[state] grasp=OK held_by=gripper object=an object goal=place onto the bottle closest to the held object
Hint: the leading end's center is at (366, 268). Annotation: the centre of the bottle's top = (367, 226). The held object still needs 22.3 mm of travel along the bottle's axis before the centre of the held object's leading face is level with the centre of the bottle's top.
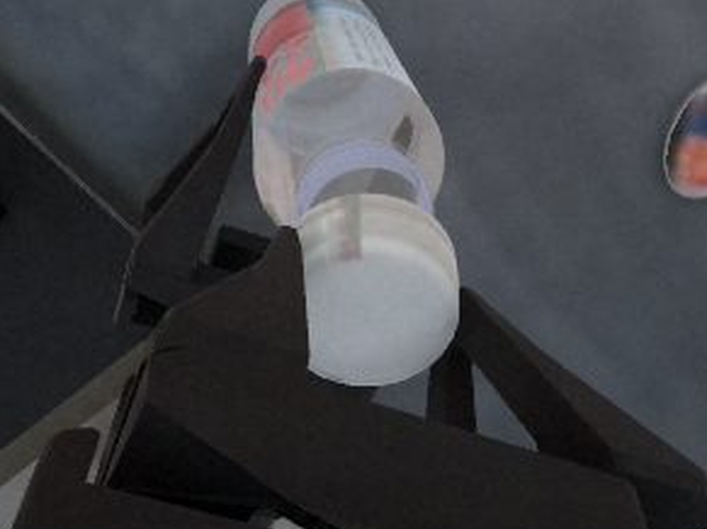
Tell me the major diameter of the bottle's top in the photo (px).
134 px
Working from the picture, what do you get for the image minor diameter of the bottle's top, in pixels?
119 px
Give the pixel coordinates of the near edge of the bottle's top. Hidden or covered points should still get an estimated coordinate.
(350, 165)
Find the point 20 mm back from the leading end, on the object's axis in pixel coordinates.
(367, 321)
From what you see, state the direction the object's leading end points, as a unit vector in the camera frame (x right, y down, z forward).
[0.01, -0.60, 0.80]
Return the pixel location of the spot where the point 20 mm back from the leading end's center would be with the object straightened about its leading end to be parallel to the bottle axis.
(378, 313)
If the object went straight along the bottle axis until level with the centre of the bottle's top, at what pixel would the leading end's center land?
(354, 226)
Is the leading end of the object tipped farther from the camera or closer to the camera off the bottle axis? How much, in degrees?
Closer, 4°
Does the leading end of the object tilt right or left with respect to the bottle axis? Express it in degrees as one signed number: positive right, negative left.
8
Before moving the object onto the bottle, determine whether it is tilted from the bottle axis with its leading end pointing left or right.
Right
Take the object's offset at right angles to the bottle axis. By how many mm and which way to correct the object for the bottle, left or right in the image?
3.2 mm right
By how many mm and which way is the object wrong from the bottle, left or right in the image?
3.2 mm left
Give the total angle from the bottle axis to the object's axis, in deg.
9°
